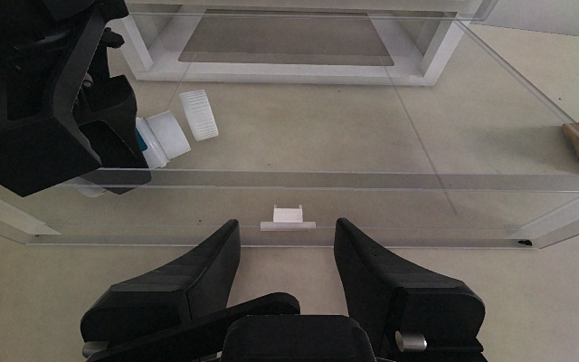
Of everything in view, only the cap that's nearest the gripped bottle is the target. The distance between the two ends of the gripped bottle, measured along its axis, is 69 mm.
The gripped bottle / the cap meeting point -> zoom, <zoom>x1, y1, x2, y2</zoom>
<zoom>90, 70, 220, 200</zoom>
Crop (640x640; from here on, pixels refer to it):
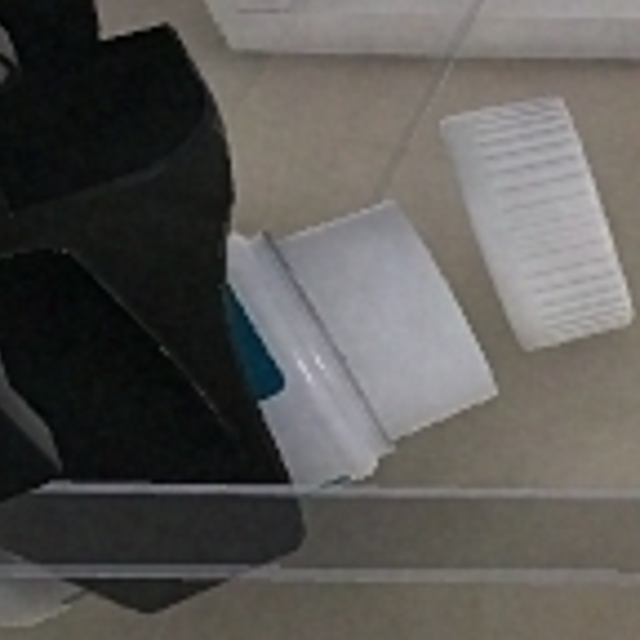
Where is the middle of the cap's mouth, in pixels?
[484, 239]
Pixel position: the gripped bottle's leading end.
[445, 301]
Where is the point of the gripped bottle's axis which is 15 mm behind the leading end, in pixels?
[344, 341]
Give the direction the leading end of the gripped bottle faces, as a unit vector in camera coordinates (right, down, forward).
[0.80, -0.47, 0.37]
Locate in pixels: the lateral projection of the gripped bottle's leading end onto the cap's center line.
[431, 251]
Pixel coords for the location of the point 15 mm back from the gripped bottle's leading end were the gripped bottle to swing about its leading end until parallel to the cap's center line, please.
[339, 327]
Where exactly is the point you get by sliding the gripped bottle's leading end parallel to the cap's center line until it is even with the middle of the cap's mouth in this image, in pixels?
[499, 287]
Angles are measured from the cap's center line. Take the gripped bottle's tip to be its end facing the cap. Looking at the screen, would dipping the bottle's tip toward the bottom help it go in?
Yes
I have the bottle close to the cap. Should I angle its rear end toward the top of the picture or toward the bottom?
Top
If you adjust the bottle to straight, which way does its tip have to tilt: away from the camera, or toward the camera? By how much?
Toward the camera, 11 degrees
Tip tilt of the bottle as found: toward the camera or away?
As found, the tip is tilted 11° away from the camera.
